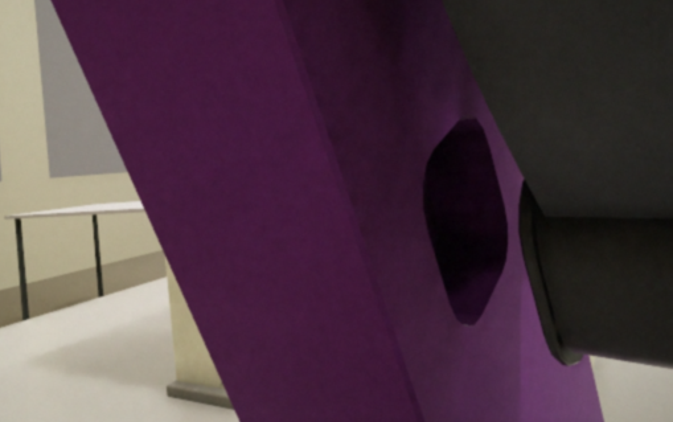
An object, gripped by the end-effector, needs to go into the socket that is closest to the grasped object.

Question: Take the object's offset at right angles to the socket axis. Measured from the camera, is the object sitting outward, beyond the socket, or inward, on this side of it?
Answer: Inward

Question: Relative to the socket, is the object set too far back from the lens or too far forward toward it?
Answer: Too far forward toward the lens, 3 mm.

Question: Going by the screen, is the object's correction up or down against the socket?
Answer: The correction is up on the screen.

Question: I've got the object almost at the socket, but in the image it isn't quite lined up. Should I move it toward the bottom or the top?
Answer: top

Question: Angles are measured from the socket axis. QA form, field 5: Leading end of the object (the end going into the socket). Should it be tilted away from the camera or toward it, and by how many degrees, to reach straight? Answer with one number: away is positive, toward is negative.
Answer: -4.0°

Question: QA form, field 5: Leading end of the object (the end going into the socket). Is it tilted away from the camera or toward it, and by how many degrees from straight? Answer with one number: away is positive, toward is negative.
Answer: 4.0°

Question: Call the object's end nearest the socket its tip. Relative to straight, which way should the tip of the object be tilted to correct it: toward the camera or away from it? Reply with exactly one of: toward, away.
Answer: toward

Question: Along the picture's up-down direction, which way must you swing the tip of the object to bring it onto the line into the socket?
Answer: Downward
